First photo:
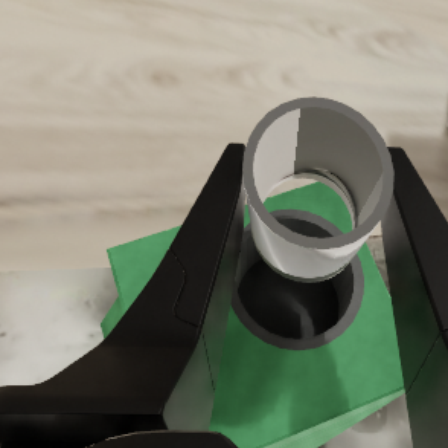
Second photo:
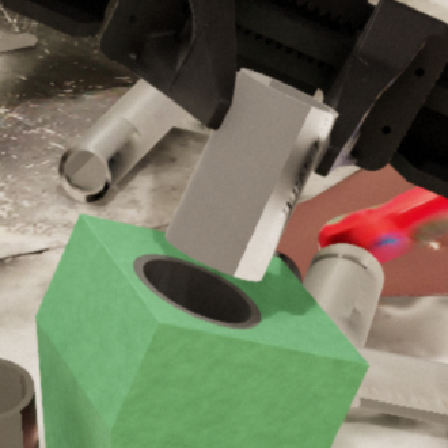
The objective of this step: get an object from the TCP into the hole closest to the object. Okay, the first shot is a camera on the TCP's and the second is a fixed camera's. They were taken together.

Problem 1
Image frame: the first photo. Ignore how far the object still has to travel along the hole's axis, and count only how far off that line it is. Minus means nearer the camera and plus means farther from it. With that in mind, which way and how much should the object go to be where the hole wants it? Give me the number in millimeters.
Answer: -11.1 mm
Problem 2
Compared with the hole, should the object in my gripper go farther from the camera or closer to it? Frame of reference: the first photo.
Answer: It should go closer to the camera.
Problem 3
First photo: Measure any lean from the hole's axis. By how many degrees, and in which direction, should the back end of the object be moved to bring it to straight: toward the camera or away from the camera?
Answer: 10°, away from the camera
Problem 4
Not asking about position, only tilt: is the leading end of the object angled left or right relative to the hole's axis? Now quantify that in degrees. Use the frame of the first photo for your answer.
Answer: 0°
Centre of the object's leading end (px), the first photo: (305, 225)
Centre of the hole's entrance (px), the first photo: (294, 276)
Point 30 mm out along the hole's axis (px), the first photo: (302, 243)
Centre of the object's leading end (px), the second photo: (213, 258)
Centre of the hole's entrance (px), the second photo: (197, 291)
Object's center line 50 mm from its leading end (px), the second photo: (279, 114)
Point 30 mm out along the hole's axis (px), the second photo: (234, 209)
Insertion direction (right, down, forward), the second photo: [-0.38, 0.87, 0.32]
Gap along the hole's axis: 16.0 mm
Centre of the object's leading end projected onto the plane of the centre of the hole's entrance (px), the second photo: (193, 302)
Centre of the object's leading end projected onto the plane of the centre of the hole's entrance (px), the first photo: (300, 243)
